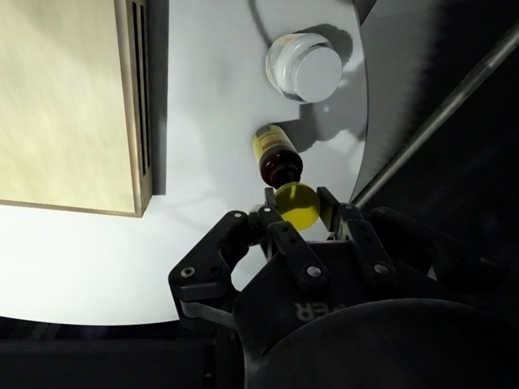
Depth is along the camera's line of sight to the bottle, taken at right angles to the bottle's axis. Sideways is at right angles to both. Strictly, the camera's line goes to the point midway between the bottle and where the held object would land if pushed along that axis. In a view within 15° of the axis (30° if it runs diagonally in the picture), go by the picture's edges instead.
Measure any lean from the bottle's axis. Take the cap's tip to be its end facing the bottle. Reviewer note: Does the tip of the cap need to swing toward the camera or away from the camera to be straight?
The tip needs to swing 28° toward the camera.
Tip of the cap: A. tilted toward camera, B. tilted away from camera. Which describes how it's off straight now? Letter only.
B
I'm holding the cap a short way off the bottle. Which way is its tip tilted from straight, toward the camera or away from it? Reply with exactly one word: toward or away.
away
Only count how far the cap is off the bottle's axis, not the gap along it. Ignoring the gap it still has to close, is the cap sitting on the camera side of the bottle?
Yes
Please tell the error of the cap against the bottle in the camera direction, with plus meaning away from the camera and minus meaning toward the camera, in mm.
-8.0 mm
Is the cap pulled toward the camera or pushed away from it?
pulled
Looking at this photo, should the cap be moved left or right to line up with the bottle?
It should be moved right.
